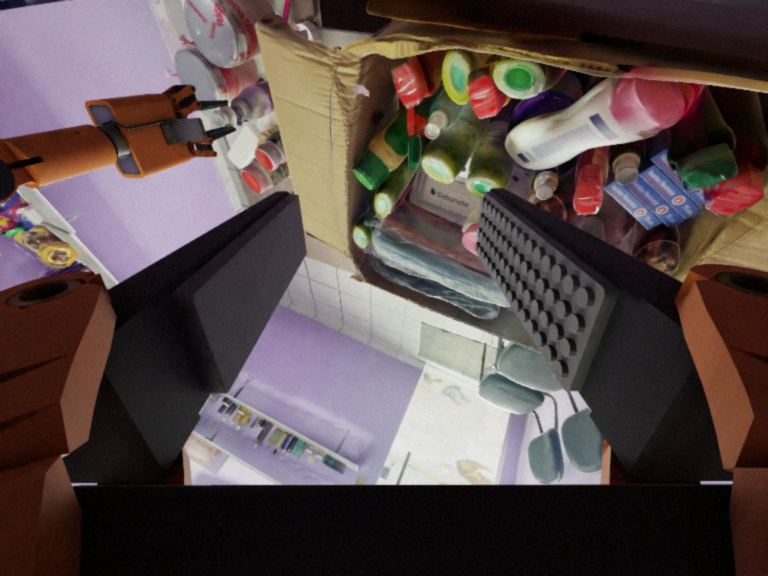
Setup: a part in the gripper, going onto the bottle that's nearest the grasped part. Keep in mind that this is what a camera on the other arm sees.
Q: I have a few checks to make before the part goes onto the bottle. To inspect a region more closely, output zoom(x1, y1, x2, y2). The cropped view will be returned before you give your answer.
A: zoom(180, 50, 280, 150)
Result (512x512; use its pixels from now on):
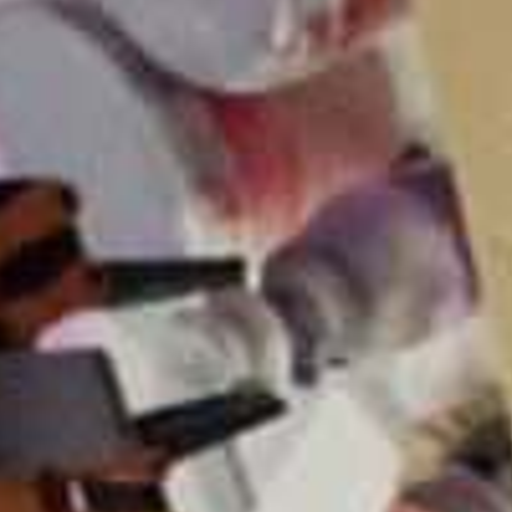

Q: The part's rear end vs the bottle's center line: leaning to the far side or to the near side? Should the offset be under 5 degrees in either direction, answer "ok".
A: Near side

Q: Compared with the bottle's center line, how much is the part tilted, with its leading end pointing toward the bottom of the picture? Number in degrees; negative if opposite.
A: 5

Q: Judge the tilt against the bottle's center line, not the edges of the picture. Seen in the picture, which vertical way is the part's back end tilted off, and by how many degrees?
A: Up, 5°

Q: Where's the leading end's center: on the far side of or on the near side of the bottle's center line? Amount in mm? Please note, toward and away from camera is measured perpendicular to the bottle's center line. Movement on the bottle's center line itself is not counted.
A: Unclear from this view: somewhere between 3 mm to the near side and 9 mm to the far side. I'd look again from closer, or from another side.

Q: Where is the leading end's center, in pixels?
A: [250, 337]

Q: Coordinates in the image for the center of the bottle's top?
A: [287, 323]

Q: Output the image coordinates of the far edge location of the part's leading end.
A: [217, 352]

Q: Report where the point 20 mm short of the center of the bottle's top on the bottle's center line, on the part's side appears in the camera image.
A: [243, 346]

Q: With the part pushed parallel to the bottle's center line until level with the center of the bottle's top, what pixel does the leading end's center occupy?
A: [274, 324]
